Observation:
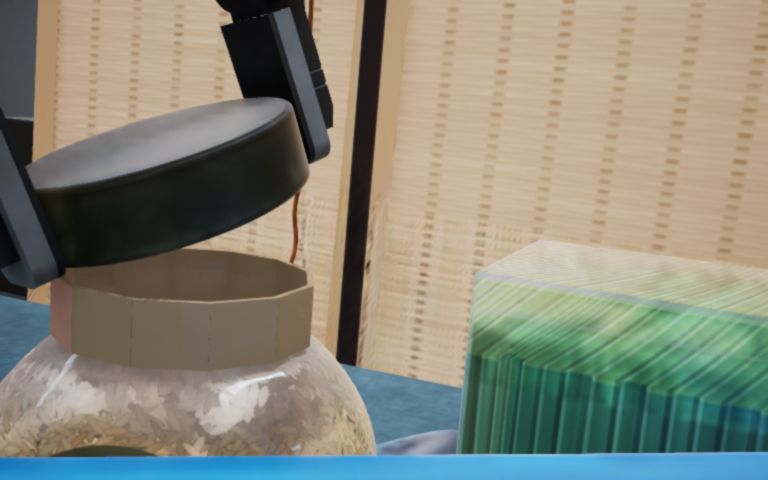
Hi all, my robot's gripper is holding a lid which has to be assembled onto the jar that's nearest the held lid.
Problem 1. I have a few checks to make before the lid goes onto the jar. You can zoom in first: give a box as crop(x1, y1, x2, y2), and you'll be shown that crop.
crop(0, 40, 440, 480)
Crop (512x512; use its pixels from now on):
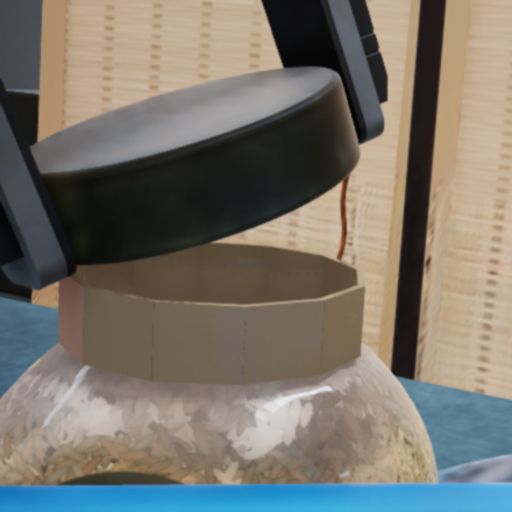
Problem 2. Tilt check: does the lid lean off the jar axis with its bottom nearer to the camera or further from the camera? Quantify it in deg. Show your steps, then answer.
If it were straight, the lid would be seen about 82° from end-on
It's seen about 76° from end-on
Its top leans 82 - 76 = 6° nearer to the camera, so its bottom points further from the camera
=> further, 6°
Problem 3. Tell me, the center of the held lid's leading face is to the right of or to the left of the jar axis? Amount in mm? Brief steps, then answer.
Bottom at (204, 197), jar at (219, 269)
Gap along the axis ≈ 13.2 mm
Pushed straight on, it lands at (201, 261)
Its miss has a component of 17.8 px to the left
Scale that way ≈ 5.12 px/mm
Offset = 17.8 / 5.12 = 3.5 mm
=> left, 3.5 mm
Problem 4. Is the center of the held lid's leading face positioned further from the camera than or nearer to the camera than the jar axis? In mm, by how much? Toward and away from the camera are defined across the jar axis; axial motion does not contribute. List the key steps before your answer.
Bottom at (204, 197), jar at (219, 269)
Gap along the axis ≈ 13.2 mm
Pushed straight on, it lands at (201, 261)
Its miss has a component of 7.3 px further from the camera
Scale that way ≈ 1.05 px/mm
Offset = 7.3 / 1.05 = 7.0 mm
=> further, 7.0 mm
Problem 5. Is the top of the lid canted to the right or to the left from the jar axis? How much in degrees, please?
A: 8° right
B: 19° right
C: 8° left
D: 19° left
D
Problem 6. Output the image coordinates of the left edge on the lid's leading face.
(41, 243)
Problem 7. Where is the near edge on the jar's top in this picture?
(218, 306)
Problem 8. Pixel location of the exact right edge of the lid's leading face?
(361, 153)
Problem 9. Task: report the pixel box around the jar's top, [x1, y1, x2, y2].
[62, 241, 365, 305]
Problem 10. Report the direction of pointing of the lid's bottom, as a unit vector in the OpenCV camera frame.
[0.23, 0.91, 0.34]
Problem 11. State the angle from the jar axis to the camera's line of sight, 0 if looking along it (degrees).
78°
